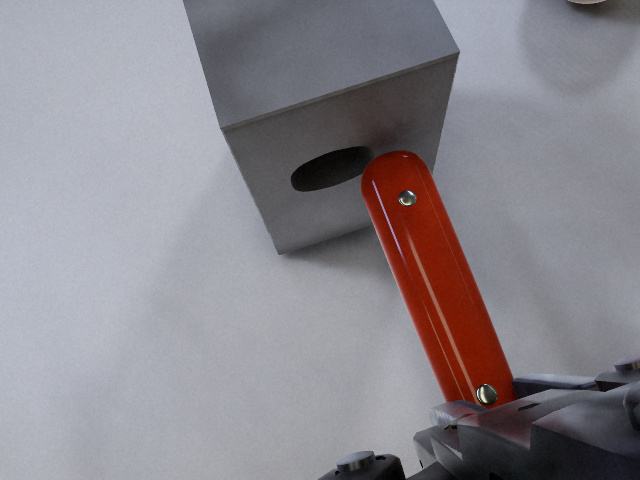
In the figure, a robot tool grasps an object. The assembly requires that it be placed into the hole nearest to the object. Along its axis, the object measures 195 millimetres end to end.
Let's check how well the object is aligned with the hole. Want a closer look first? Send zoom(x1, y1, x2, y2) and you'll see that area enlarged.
zoom(220, 60, 600, 440)
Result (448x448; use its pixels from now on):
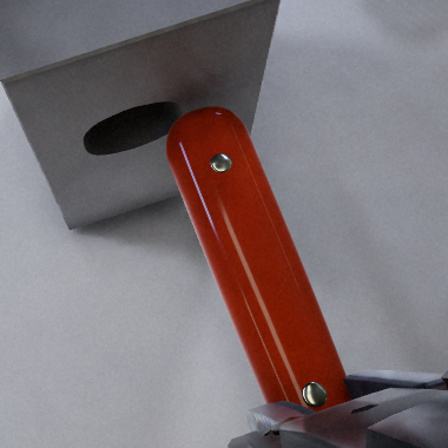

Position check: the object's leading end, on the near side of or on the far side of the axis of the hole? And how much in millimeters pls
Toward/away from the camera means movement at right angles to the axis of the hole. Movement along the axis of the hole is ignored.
1.9 mm to the near side

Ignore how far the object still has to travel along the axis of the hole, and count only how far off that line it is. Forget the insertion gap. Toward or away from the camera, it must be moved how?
Away from the camera

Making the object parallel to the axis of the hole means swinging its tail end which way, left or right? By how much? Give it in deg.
1 degree right

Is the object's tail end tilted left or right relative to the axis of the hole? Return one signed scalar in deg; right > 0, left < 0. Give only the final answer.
-1

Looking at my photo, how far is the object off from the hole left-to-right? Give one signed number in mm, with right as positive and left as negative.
+14.7 mm

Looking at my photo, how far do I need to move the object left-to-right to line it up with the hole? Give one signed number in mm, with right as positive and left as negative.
-14.7 mm
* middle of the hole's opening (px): [133, 129]
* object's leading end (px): [194, 113]
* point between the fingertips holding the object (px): [322, 445]
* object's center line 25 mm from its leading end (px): [232, 208]
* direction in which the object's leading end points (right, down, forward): [-0.29, -0.88, 0.37]
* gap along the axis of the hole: 3.4 mm
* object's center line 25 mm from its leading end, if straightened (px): [233, 208]
